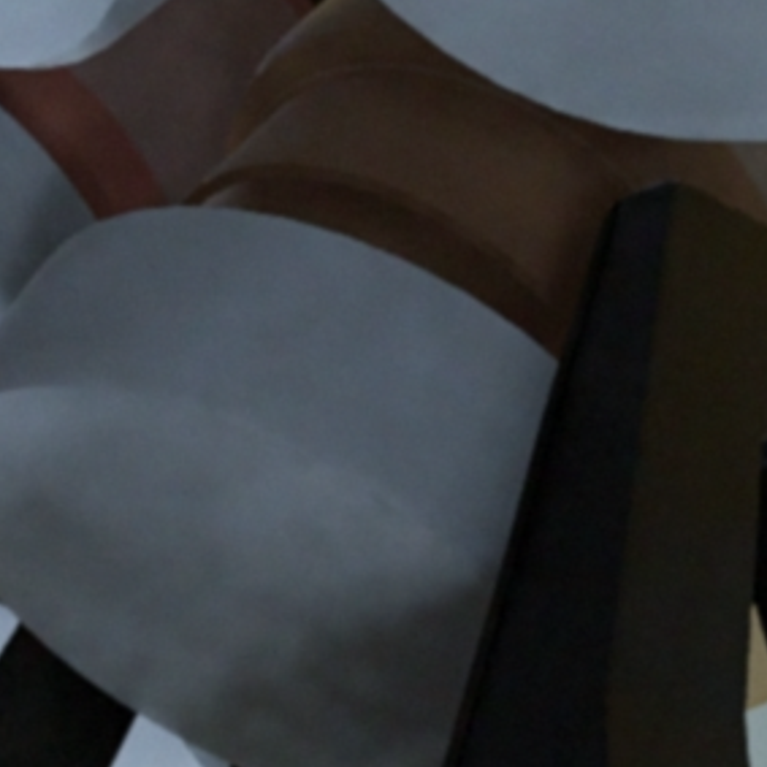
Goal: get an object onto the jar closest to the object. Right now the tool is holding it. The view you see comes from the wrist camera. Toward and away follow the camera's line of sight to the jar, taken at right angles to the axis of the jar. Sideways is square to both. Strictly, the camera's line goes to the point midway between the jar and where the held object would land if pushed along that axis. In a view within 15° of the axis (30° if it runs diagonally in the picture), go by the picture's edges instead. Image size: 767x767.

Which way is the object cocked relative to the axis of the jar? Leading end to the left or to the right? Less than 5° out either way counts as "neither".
left
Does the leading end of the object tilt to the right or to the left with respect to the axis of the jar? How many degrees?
left, 8.8°
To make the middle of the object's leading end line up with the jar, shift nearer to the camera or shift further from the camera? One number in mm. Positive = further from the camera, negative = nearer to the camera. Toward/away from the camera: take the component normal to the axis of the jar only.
2.1
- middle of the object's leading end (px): (335,456)
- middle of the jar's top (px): (387,399)
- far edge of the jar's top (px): (301,509)
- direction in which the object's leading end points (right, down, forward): [0.38, -0.67, 0.64]
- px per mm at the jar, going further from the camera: 7.8
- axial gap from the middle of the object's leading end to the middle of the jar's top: 7.7 mm
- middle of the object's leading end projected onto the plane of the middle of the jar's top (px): (393,382)
